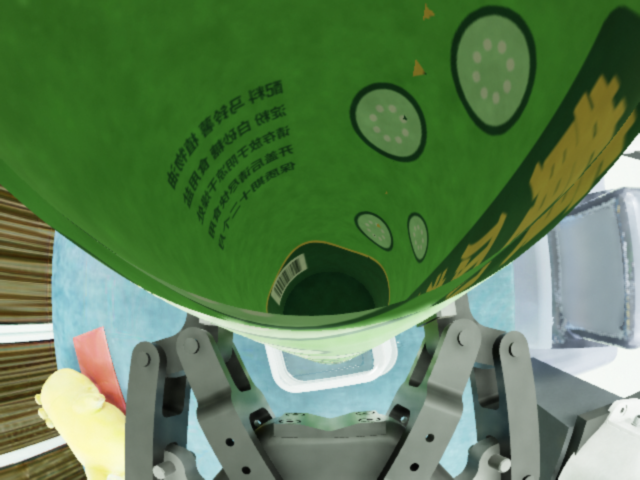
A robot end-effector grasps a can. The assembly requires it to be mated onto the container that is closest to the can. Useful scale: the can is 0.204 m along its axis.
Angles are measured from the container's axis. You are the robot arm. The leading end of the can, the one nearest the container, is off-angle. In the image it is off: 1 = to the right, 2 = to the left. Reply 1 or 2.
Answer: 2

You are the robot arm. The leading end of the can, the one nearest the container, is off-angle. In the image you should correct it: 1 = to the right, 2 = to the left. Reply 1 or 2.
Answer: 1

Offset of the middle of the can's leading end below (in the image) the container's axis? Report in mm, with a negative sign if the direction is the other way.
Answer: -2.5

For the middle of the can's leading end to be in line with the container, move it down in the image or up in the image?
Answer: Down

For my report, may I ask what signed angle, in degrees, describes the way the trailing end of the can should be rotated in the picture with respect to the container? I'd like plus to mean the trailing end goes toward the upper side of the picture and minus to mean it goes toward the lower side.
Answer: -17.4°

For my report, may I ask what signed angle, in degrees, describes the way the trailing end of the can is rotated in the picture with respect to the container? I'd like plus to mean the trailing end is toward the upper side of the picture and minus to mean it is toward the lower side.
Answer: +17.4°

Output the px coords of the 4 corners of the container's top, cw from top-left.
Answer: (247, 257), (349, 230), (383, 376), (278, 392)

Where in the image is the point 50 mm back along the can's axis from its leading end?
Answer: (328, 299)

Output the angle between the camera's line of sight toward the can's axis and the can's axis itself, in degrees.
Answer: 10.3 degrees

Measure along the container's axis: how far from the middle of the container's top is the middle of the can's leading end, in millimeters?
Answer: Can't tell exactly from nearly end-on: probably 8 to 31 mm. A side view would help.

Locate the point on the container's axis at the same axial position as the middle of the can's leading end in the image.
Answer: (307, 319)

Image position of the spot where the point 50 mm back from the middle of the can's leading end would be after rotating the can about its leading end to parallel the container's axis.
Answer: (314, 328)

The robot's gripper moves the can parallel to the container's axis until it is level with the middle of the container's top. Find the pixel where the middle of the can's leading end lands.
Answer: (333, 314)
